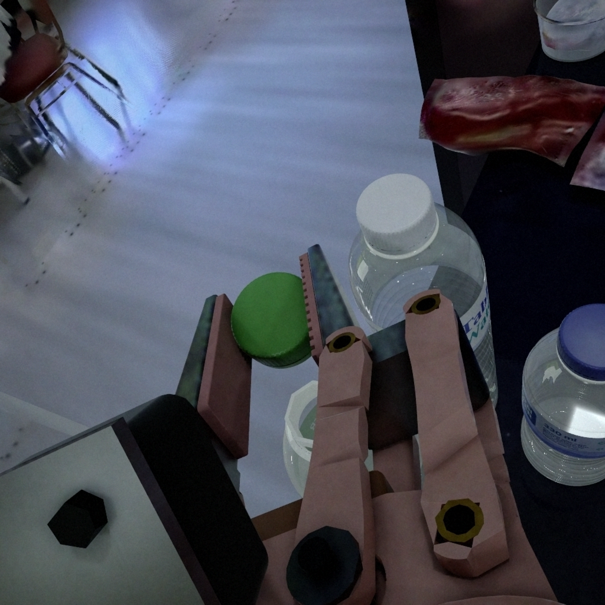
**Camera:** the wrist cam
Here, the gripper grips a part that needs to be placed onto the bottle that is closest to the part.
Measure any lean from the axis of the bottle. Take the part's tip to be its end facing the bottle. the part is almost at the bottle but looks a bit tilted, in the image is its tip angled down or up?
its tip is angled up.
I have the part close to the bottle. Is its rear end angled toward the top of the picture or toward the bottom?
Bottom
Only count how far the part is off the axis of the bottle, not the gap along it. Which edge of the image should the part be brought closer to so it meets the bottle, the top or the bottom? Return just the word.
bottom
